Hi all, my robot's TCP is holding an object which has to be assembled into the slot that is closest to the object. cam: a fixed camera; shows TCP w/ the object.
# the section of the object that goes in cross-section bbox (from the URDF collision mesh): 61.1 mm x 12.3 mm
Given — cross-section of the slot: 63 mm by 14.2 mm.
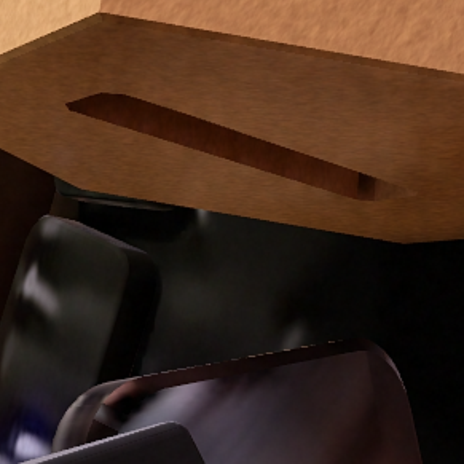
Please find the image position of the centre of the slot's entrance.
x=258, y=154
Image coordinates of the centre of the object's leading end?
x=238, y=357
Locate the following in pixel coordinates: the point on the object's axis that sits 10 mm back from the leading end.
x=250, y=428
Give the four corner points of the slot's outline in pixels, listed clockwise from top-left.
x=56, y=106, x=112, y=88, x=426, y=194, x=364, y=202
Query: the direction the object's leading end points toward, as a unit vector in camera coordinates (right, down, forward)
[-0.18, -0.96, 0.22]
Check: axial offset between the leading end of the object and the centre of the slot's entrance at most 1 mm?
no
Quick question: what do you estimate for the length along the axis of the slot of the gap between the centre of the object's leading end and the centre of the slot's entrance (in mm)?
30.5
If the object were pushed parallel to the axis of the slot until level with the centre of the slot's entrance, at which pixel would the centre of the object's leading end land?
x=259, y=155
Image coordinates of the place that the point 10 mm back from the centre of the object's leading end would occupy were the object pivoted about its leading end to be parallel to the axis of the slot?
x=230, y=429
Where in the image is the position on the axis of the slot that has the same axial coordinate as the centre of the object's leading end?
x=237, y=357
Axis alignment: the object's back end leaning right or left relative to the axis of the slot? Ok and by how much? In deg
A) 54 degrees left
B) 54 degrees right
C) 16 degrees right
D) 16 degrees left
C
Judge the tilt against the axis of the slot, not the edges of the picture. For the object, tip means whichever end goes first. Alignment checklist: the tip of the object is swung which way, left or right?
left
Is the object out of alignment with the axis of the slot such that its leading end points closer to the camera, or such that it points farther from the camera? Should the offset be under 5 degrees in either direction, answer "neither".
neither
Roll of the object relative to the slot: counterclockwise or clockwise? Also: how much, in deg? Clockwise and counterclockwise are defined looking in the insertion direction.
1 degree clockwise
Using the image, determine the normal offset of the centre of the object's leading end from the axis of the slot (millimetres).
0.5
